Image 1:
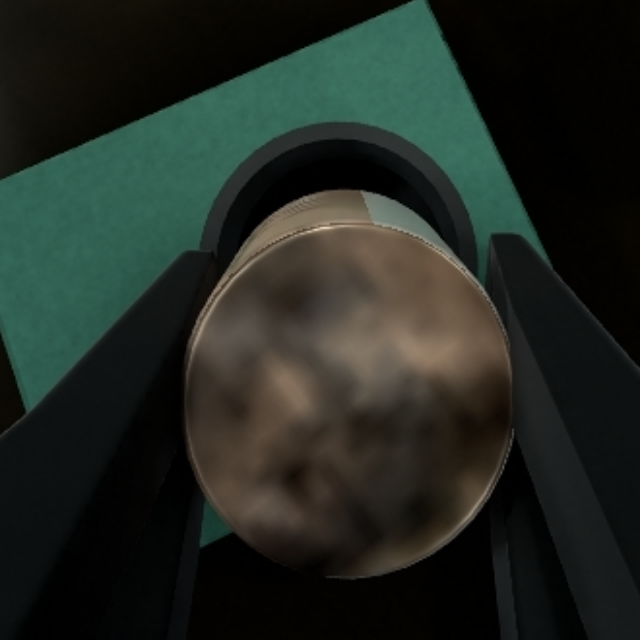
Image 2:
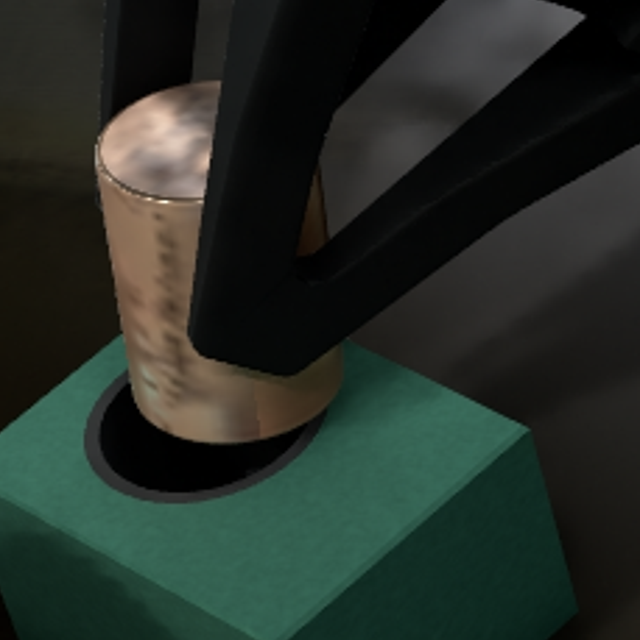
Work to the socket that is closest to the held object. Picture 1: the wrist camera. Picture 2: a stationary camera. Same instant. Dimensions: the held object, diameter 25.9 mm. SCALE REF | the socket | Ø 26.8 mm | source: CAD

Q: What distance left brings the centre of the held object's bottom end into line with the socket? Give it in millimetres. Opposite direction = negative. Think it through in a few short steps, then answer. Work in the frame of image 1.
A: Leading end at x=343, y=314, socket at x=338, y=263
Gap along the axis ≈ 2.4 mm
Pushed straight in, it lands at x=344, y=314
Its miss has a component of 6.4 px right
Scale that way ≈ 9.18 px/mm
Offset = 6.4 / 9.18 = 0.7 mm
=> 0.7
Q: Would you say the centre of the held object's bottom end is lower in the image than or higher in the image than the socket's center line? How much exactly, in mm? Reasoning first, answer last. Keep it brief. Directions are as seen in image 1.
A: Leading end at x=343, y=314, socket at x=338, y=263
Gap along the axis ≈ 2.4 mm
Pushed straight in, it lands at x=344, y=314
Its miss has a component of 51.0 px down in the image
Scale that way ≈ 9.69 px/mm
Offset = 51.0 / 9.69 = 5.3 mm
=> 5.3 mm lower
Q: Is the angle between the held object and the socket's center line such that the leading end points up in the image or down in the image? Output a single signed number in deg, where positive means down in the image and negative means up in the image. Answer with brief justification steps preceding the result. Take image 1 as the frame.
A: Leading end at x=343, y=314
30 mm back along its center line: x=348, y=379
If it were straight, that would be at x=338, y=324
The difference has a component of 54.6 px down in the image
At about 13.21 px/mm, that's 54.6 / 13.21 = 4.1 mm
Its back end leans asin(4.1 / 30) = 8° that way, so its leading end points up in the image
=> -8
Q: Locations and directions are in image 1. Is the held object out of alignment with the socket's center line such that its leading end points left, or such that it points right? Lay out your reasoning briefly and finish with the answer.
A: Leading end at x=343, y=314
30 mm back along its center line: x=348, y=379
If it were straight, that would be at x=338, y=324
The difference has a component of 9.9 px right
At about 12.31 px/mm, that's 9.9 / 12.31 = 0.8 mm
Its back end leans asin(0.8 / 30) = 2° that way, so its leading end points left
=> left
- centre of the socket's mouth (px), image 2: x=206, y=416
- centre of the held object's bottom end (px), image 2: x=239, y=381
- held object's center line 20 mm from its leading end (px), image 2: x=219, y=247
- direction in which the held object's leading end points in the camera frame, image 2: [0.12, 0.79, 0.61]
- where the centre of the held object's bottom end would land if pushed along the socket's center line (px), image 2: x=243, y=396
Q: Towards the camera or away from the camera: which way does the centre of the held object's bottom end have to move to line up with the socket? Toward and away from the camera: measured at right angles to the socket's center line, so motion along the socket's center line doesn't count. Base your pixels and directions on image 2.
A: towards
